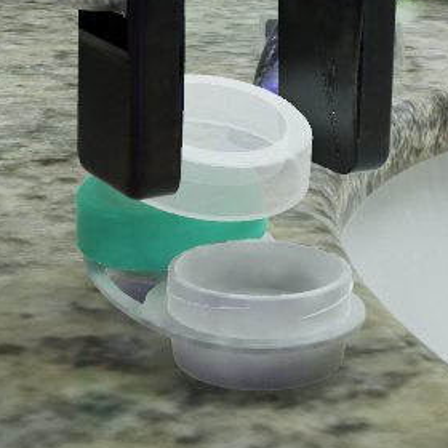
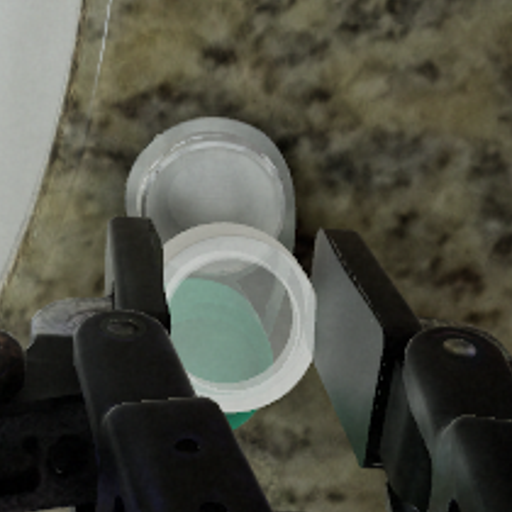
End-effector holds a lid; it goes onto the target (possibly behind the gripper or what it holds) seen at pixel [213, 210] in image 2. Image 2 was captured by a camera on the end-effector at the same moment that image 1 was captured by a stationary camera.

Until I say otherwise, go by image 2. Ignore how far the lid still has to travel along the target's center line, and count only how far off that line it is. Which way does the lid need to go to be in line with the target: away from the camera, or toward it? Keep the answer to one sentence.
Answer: It needs to go toward the camera.
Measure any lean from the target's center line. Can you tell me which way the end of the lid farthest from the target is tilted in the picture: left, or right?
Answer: Right
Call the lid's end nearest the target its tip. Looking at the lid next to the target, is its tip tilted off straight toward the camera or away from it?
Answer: Its tip is tilted off away from the camera.
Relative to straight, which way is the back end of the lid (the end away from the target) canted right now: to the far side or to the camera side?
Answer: Camera side
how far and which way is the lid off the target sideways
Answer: 4 mm left
